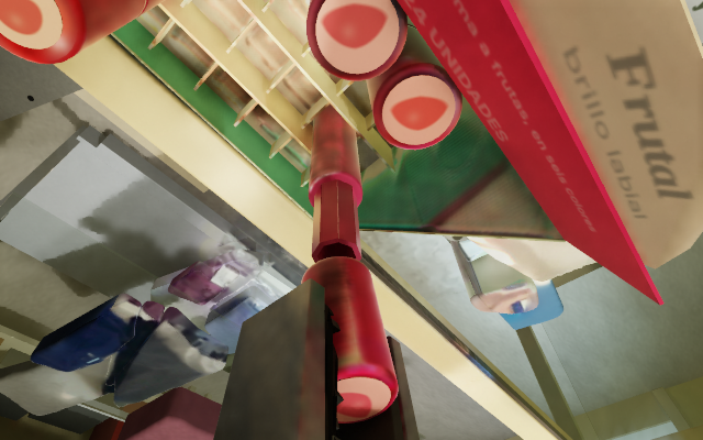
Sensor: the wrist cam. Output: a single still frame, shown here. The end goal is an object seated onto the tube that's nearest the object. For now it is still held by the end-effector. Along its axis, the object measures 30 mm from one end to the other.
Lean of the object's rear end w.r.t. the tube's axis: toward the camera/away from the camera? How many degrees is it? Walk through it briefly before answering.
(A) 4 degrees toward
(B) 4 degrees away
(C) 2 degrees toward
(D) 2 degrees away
If it were straight, the object would be seen about 48° from end-on
It's seen about 44° from end-on
Its rear end leans 48 - 44 = 4° toward the camera, so its leading end points away from the camera
Answer: A

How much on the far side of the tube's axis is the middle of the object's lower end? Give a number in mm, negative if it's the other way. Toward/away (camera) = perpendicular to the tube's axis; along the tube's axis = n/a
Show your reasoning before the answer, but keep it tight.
Leading end at [336, 282], tube at [336, 256]
Gap along the axis ≈ 8.9 mm
Pushed straight on, it lands at [336, 256]
Its miss has a component of 0.5 px toward the camera
Scale that way ≈ 2.81 px/mm
Offset = 0.5 / 2.81 = 0.2 mm
Answer: -0.2

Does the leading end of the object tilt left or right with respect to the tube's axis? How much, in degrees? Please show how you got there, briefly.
Leading end at [336, 282]
30 mm back along its center line: [352, 399]
If it were straight, that would be at [339, 406]
The difference has a component of 13.7 px right
At about 5.57 px/mm, that's 13.7 / 5.57 = 2.5 mm
Its rear end leans asin(2.5 / 30) = 5° that way, so its leading end points left
Answer: 5 degrees left

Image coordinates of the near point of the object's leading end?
[335, 255]

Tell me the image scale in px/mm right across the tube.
3.9

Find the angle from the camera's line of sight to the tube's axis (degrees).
44

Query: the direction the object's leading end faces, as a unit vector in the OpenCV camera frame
[-0.13, -0.57, 0.81]
